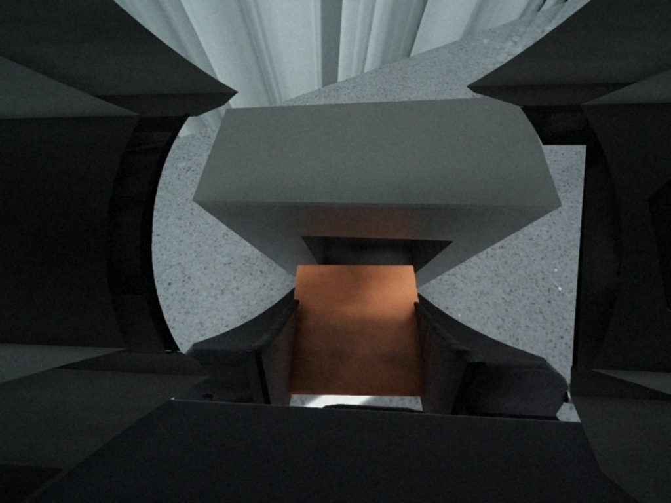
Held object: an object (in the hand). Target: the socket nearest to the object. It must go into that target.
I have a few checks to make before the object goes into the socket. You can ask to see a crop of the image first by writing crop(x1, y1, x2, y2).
crop(240, 170, 520, 450)
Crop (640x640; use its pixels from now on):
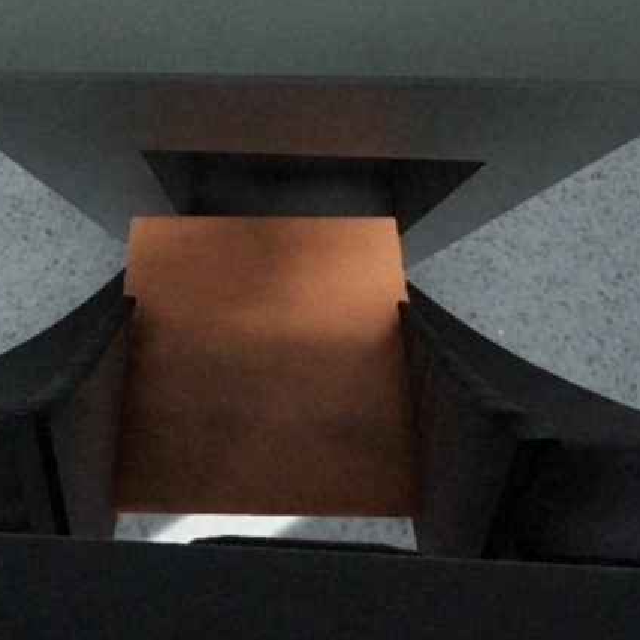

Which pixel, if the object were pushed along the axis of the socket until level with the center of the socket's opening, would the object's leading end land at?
[257, 225]

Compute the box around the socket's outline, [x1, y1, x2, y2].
[138, 149, 488, 240]

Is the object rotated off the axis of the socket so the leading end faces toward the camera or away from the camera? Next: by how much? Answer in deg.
away, 4°

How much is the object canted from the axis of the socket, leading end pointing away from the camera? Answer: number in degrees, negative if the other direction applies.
+4

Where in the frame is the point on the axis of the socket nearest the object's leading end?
[294, 235]

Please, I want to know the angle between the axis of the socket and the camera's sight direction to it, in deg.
72°

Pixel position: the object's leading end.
[255, 251]

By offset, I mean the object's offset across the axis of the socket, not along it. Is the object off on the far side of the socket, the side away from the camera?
Yes

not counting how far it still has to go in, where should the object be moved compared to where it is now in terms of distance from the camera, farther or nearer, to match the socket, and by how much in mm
nearer, 21.4 mm

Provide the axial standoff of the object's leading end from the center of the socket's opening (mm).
7.8 mm

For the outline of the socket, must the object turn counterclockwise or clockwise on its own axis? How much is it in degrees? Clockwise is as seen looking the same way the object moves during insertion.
counterclockwise, 4°

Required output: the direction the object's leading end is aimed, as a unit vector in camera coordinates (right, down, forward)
[0.01, -0.91, 0.41]

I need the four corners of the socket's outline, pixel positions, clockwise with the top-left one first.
[138, 149], [488, 161], [395, 240], [188, 229]

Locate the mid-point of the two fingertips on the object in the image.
[258, 291]

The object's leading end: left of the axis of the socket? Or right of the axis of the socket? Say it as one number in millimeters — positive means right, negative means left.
-10.2

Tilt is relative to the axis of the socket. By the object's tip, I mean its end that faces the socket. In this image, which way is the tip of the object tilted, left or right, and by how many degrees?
Left, 4 degrees

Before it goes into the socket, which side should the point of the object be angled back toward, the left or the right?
It should be angled back toward the right.

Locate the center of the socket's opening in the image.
[295, 205]

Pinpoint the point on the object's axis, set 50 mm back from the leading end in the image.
[260, 446]

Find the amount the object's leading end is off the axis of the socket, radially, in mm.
23.7 mm
